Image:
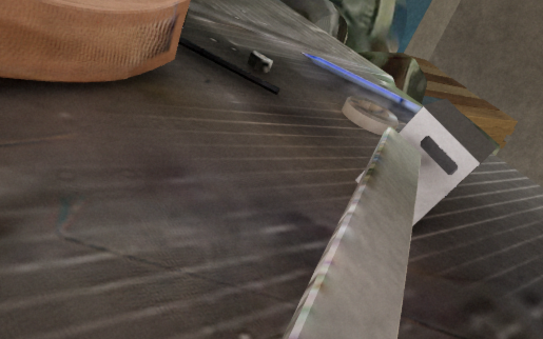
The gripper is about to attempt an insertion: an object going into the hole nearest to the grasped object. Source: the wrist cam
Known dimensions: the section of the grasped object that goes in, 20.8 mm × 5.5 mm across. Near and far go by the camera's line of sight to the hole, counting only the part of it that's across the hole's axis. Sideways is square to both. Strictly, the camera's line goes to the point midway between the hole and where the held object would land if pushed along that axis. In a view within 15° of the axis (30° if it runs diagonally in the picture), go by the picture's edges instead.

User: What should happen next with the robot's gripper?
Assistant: Swing the object's rear end 11° toward the top of the picture and 10° further from the camera, pivoting on its leading end. Move the object 13.1 mm toward the bottom of the picture and 8.2 mm nearer to the camera. Then push it straight in.

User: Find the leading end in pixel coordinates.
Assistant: [403, 143]

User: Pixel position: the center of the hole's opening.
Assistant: [438, 155]

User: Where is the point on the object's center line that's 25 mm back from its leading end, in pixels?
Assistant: [399, 157]

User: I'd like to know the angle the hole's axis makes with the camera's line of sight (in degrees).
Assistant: 17

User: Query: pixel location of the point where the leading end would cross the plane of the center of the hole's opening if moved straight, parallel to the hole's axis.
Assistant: [411, 139]

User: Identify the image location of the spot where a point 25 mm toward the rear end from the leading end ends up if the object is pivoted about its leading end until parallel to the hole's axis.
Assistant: [384, 152]
